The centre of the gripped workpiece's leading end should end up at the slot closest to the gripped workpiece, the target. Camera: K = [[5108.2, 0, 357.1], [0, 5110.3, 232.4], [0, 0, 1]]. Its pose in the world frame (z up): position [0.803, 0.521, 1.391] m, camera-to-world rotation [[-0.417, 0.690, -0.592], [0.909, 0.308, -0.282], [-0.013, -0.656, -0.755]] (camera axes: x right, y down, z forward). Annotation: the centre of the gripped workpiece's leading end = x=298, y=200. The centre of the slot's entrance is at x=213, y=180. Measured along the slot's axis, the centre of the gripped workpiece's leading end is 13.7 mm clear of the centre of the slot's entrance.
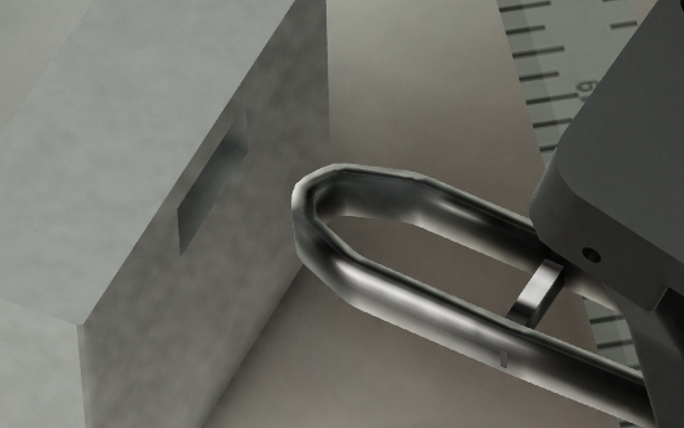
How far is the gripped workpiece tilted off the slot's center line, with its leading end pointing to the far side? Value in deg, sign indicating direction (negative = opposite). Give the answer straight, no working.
+4
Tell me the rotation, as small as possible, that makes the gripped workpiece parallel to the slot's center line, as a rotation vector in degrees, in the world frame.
[0, 0, 7]
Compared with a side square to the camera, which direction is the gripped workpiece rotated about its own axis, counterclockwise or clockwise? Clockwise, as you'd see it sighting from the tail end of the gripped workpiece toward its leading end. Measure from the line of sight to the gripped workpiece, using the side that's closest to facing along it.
clockwise
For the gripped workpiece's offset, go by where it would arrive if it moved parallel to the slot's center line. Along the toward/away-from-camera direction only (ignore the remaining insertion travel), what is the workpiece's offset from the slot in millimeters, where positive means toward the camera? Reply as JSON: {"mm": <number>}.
{"mm": 2.7}
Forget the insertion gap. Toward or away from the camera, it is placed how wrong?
Too much toward the camera
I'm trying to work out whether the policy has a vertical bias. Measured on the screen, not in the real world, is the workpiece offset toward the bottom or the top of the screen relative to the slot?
Top
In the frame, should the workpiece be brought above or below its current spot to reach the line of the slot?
Below
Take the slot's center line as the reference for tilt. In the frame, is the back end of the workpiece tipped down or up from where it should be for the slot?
down
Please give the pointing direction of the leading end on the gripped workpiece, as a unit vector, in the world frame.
[-0.12, -0.99, -0.01]
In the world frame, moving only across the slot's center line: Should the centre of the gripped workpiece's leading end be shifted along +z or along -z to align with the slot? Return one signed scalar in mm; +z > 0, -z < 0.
-2.9
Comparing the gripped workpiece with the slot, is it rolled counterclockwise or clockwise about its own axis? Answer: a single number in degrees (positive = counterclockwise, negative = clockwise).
+4
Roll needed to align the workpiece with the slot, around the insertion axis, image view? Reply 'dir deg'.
cw 4
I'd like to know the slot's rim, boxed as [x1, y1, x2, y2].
[177, 103, 248, 257]
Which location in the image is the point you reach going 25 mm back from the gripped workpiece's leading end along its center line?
x=453, y=270
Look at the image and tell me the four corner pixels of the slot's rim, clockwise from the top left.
x=245, y=103, x=248, y=152, x=180, y=257, x=177, y=208
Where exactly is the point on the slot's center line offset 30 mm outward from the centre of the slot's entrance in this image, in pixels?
x=407, y=247
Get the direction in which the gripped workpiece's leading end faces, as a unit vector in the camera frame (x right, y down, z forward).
[-0.85, -0.39, 0.36]
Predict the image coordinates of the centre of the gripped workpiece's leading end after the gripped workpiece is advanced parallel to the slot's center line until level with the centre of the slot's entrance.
x=210, y=170
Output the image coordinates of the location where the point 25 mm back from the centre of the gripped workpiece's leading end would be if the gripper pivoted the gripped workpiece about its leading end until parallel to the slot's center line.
x=462, y=257
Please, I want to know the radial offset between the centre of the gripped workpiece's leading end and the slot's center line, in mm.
3.0 mm
